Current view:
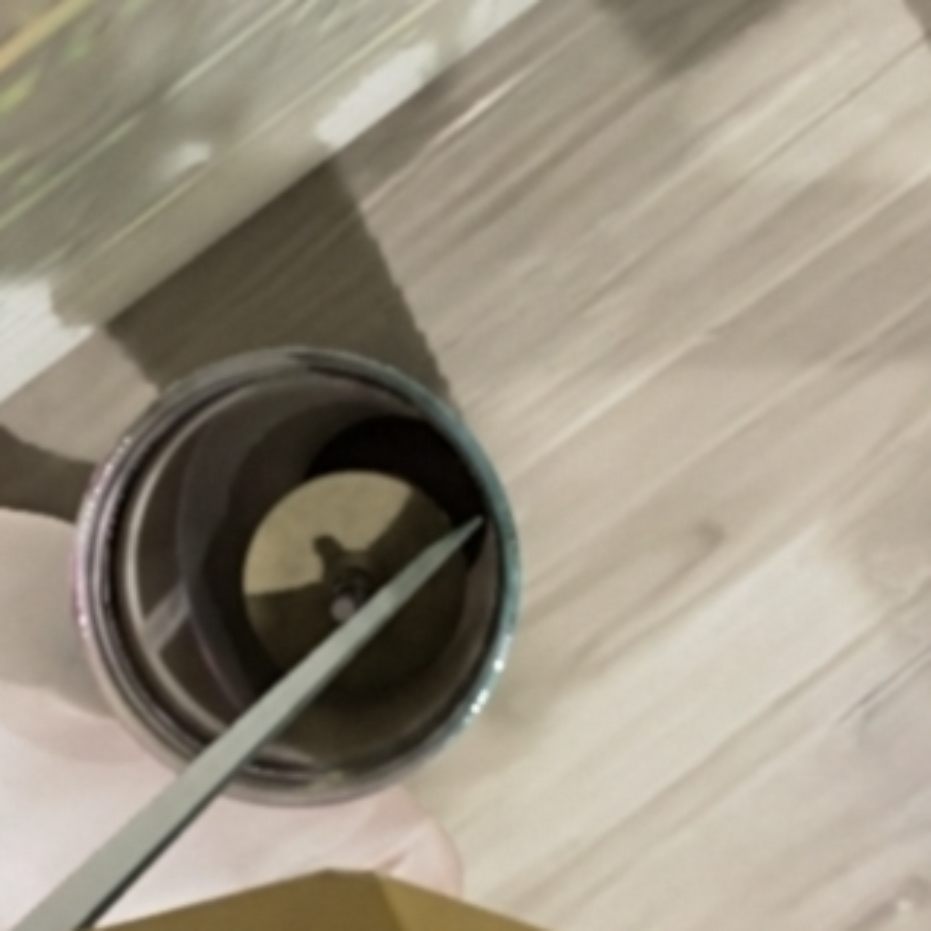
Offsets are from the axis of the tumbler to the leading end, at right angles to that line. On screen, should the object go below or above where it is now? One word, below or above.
below

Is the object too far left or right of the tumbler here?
right

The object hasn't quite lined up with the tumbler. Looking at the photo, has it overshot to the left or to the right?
It has overshot to the right.
